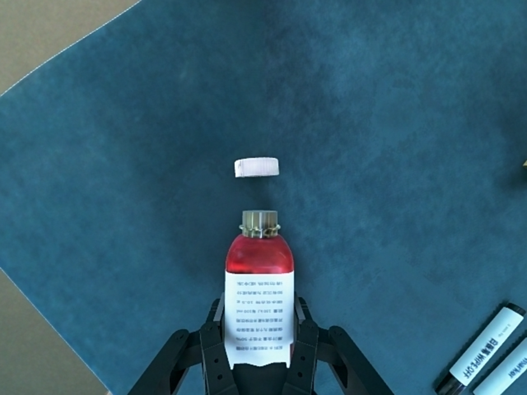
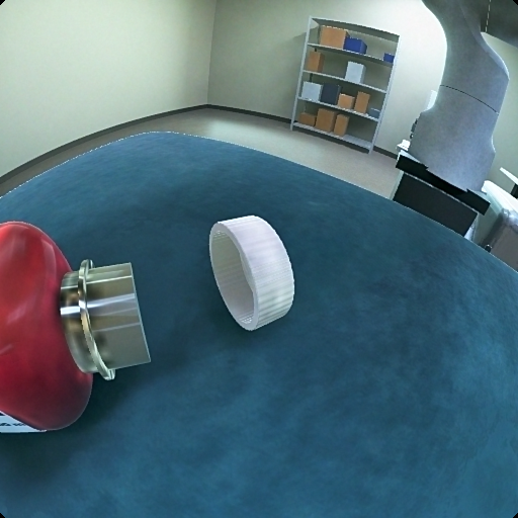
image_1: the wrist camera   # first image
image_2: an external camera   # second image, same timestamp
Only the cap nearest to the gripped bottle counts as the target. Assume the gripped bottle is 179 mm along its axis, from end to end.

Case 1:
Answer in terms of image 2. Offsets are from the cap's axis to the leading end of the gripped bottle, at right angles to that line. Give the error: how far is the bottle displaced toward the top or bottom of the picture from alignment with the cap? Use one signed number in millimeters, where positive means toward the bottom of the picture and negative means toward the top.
+2 mm
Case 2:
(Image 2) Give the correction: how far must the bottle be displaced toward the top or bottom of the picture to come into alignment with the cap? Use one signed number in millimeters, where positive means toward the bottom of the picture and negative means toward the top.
-2 mm
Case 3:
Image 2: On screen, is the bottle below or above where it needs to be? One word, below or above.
below
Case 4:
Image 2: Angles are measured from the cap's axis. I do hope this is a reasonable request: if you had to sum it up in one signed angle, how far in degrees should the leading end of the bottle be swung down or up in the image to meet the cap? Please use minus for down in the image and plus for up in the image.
+7°
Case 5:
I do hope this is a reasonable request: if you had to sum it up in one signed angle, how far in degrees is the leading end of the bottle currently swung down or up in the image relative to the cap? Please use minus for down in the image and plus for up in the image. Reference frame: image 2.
-7°
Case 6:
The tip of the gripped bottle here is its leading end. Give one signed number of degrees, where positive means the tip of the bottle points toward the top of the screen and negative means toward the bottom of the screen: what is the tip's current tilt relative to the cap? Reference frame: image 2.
-7
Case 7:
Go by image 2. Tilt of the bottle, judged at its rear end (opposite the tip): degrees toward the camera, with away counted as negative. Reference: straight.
3°
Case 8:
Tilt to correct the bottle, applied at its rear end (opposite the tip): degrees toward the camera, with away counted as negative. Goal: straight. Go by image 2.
-3°
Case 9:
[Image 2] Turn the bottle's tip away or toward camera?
toward
